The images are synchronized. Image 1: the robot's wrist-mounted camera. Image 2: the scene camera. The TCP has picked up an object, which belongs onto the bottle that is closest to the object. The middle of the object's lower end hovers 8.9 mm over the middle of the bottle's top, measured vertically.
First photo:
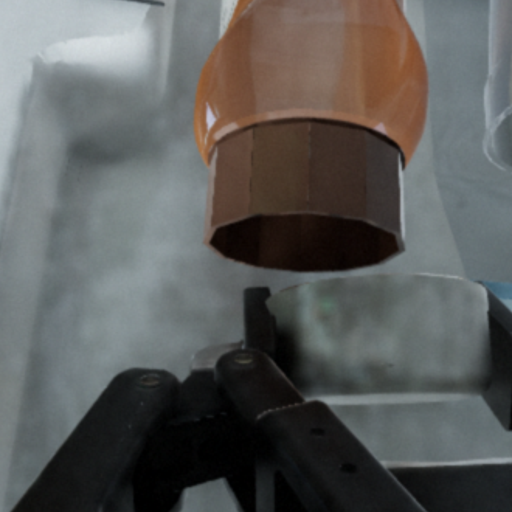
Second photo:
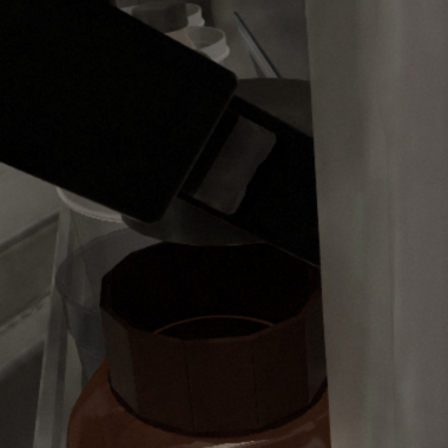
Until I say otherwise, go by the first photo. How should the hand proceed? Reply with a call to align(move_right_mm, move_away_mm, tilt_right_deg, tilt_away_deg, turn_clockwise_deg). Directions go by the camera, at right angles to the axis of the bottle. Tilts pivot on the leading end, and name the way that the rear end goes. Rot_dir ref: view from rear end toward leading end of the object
align(-17.0, -15.5, -4, 0, 0)
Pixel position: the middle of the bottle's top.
(302, 247)
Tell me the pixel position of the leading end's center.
(372, 299)
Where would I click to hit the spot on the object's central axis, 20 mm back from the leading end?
(379, 381)
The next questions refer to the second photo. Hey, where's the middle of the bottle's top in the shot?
(208, 281)
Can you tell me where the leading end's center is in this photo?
(235, 200)
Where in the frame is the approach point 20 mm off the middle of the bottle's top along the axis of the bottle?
(200, 195)
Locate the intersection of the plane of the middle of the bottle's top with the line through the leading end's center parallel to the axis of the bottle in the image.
(238, 234)
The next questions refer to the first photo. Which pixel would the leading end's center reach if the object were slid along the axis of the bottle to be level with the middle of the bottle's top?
(371, 265)
